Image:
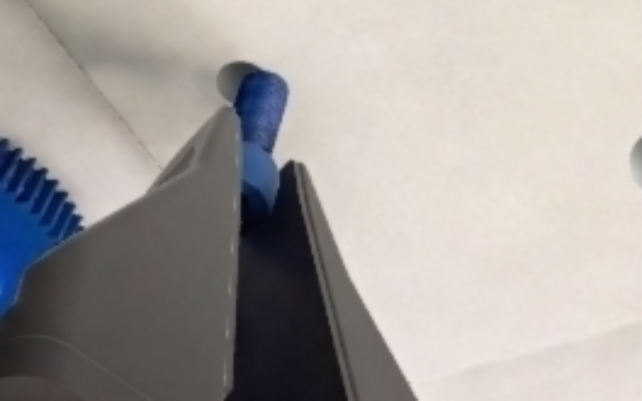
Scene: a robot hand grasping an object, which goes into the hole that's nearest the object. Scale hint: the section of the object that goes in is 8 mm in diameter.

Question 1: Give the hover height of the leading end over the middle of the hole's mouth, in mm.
0
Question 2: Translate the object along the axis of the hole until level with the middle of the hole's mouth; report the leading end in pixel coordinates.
(265, 89)
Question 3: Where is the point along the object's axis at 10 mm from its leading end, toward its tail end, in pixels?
(252, 128)
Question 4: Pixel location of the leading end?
(264, 89)
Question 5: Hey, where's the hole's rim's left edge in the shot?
(216, 76)
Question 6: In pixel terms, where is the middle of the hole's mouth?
(243, 84)
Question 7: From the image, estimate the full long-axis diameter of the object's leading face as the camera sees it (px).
49
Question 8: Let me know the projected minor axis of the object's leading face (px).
38
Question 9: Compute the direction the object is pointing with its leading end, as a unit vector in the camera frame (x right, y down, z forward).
[0.16, -0.59, 0.79]
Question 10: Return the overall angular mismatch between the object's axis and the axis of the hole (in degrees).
1
